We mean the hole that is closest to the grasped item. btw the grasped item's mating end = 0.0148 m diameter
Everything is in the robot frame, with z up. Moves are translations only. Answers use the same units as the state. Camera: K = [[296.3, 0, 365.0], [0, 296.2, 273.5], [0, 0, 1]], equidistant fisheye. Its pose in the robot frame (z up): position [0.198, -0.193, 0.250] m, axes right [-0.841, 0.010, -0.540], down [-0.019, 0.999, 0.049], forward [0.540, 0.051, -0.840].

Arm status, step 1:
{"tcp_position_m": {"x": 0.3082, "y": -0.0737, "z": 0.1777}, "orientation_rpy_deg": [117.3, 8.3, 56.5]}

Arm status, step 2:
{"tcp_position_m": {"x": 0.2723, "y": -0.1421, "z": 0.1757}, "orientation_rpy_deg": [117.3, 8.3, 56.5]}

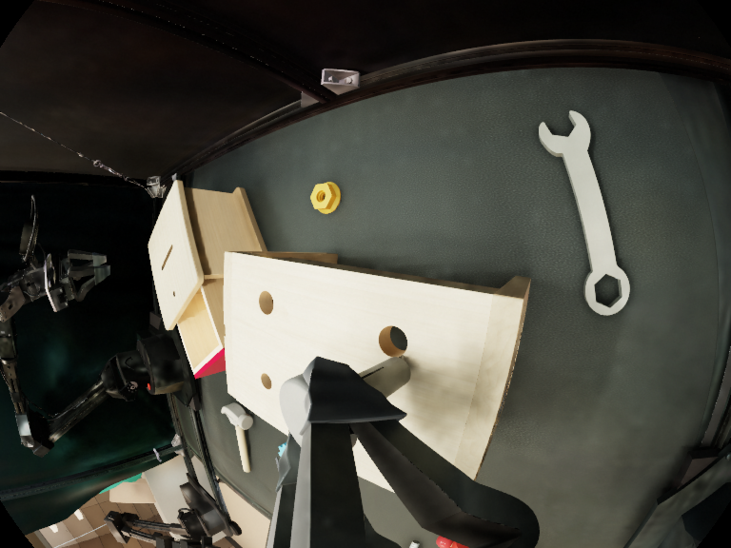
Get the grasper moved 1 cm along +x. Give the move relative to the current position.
{"x": 0.0100, "y": 0.0000, "z": 0.0000}

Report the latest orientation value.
[117.3, 8.3, 56.5]

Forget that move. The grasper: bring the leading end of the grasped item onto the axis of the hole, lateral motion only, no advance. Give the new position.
{"x": 0.2772, "y": -0.1550, "z": 0.1757}
